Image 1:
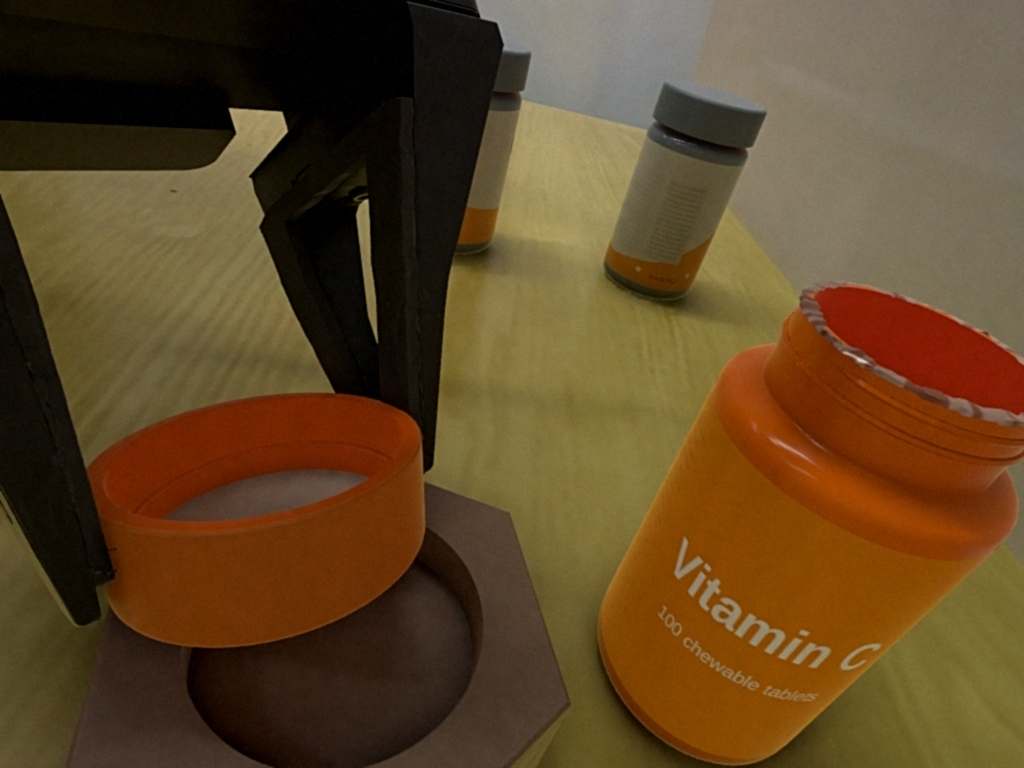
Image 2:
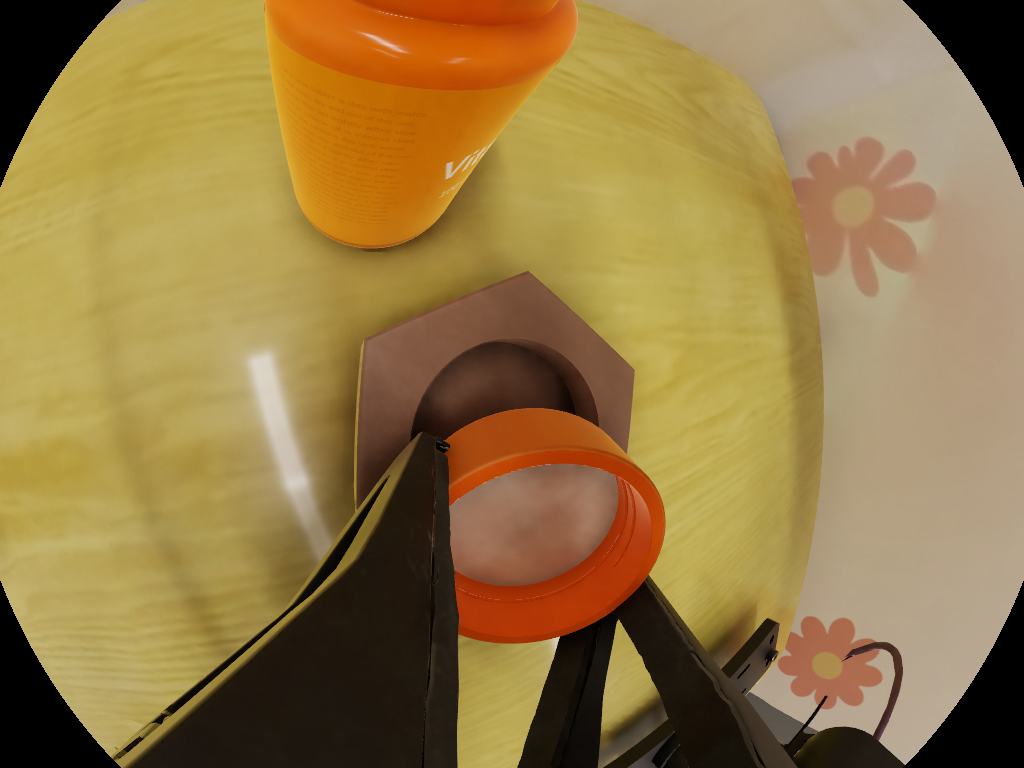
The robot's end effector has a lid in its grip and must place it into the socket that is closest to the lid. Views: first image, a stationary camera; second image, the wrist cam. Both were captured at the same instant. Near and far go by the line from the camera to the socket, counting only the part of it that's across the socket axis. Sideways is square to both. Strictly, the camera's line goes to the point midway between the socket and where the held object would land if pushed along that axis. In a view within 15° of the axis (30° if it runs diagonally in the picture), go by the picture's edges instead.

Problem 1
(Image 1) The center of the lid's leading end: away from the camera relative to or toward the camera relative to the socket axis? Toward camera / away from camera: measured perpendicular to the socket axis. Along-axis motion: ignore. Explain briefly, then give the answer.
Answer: Image 1: leading end at (279, 544), socket at (342, 614)
Image 2: leading end at (523, 510), socket at (515, 443)
Let g be the gap along the axis, d the offset away from image 1's camera, and s the offset to the right in image 1
s ≈ -11.0 mm
In image 1 it looks 11.2 mm out along the axis: 0.53 g + 0.84 d + 0.07 s = 11.2
In image 2 it looks 7.5 mm out along the axis: 0.45 g - 0.6 d - 0.66 s = 7.5
Solving: g = 10.6 mm, d = 7.6 mm
=> away
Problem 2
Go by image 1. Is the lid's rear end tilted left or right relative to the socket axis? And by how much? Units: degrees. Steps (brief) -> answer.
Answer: Leading end at (279, 544)
10 mm back along its center line: (271, 492)
If it were straight, that would be at (279, 504)
The difference has a component of 9.1 px left
At about 6.53 px/mm, that's 9.1 / 6.53 = 1.4 mm
Its rear end leans asin(1.4 / 10) = 8° that way, so its leading end points right
=> 8° left
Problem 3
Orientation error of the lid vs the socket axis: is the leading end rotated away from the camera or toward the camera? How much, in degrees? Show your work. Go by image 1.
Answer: Leading end at (279, 544)
10 mm back along its center line: (271, 492)
If it were straight, that would be at (279, 504)
The difference has a component of 15.0 px away from the camera
At about 4.65 px/mm, that's 15.0 / 4.65 = 3.2 mm
Its rear end leans asin(3.2 / 10) = 19° that way, so its leading end points toward the camera
=> 19° toward
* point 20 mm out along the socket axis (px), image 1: (349, 542)
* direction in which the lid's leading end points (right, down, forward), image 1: [0.00, 0.94, 0.34]
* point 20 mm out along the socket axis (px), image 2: (557, 461)
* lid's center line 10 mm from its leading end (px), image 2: (532, 539)
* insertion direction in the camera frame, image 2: [-0.41, -0.03, 0.91]
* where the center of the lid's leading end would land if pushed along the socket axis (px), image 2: (504, 496)
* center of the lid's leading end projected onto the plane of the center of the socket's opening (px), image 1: (279, 580)
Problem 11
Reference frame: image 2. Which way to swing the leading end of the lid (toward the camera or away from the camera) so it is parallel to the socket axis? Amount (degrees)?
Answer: 4° toward
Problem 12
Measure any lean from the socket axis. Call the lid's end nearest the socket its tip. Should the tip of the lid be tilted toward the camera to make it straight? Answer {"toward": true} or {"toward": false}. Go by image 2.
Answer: {"toward": true}
